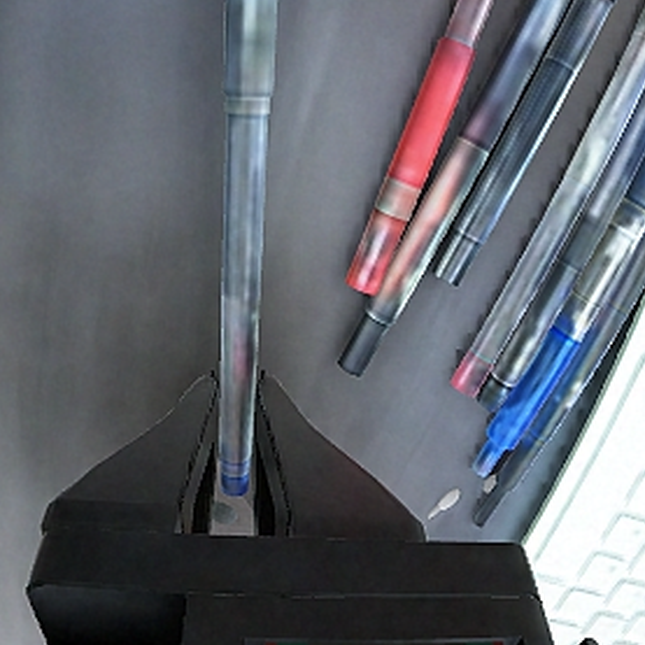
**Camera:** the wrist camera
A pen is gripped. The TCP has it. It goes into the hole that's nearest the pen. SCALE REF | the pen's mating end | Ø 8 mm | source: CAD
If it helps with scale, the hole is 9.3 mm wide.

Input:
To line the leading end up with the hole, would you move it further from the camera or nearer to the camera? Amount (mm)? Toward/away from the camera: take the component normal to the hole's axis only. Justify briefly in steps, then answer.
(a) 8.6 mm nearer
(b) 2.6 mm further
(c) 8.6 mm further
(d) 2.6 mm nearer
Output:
Leading end at (234, 488), hole at (221, 512)
Gap along the axis ≈ 11.4 mm
Pushed straight in, it lands at (220, 518)
Its miss has a component of 5.8 px nearer to the camera
Scale that way ≈ 2.2 px/mm
Offset = 5.8 / 2.2 = 2.6 mm
So: b
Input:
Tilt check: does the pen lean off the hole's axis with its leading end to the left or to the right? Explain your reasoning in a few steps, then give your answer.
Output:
Leading end at (234, 488)
50 mm back along its center line: (240, 317)
If it were straight, that would be at (308, 329)
The difference has a component of 66.0 px to the left
At about 4.37 px/mm, that's 66.0 / 4.37 = 15.1 mm
Its rear end leans asin(15.1 / 50) = 18° that way, so its leading end points to the right
So: Right
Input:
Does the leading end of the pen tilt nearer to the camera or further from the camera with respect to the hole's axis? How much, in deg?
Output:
Further, 5°
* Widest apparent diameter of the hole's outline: 32 px
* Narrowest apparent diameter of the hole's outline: 20 px
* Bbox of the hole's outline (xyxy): [206, 501, 237, 524]
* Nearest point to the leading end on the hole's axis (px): (235, 483)
